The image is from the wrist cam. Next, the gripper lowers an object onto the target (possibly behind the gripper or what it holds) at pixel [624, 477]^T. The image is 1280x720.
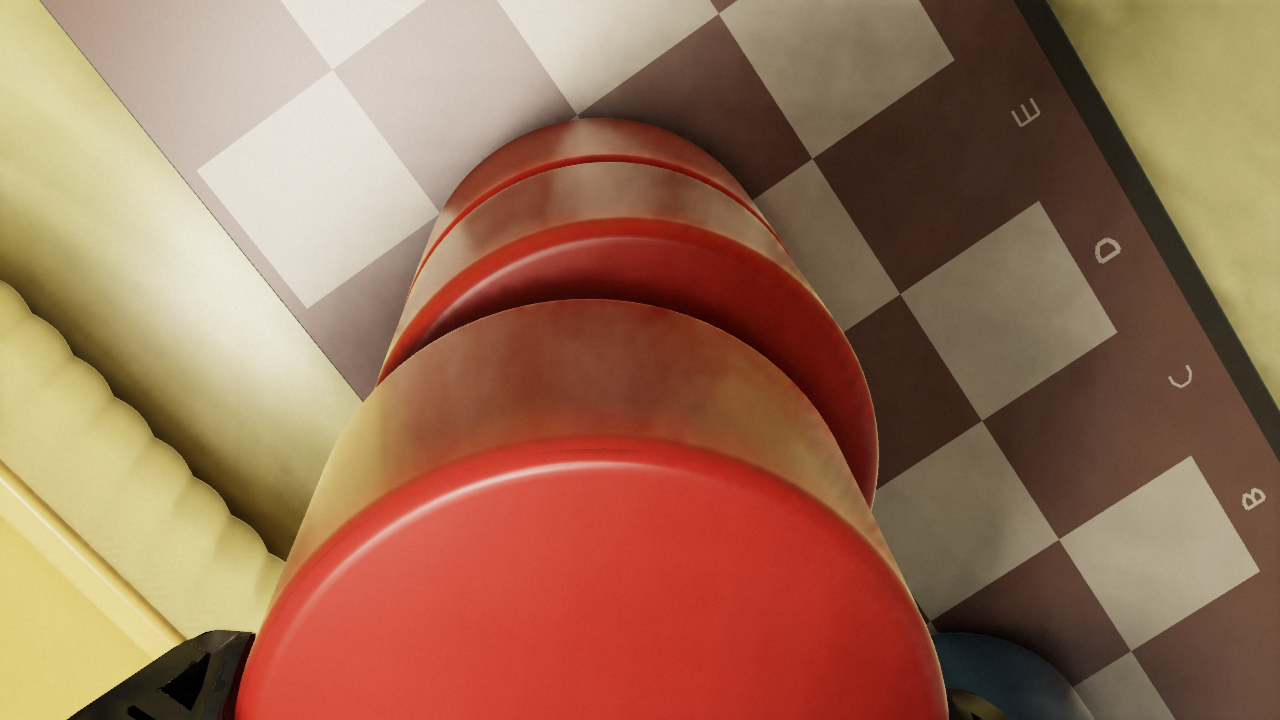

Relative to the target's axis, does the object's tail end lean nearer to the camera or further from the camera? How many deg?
1 degree further

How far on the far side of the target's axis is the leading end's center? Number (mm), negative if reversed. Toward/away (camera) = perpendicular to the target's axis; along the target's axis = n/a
4

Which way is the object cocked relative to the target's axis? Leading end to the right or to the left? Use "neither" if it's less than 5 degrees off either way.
neither
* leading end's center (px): (587, 554)
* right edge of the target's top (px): (882, 451)
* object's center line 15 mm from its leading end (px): (590, 631)
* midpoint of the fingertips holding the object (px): (594, 642)
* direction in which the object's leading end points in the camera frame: [-0.05, -0.33, 0.94]
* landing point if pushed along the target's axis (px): (585, 520)
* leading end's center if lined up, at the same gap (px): (628, 509)
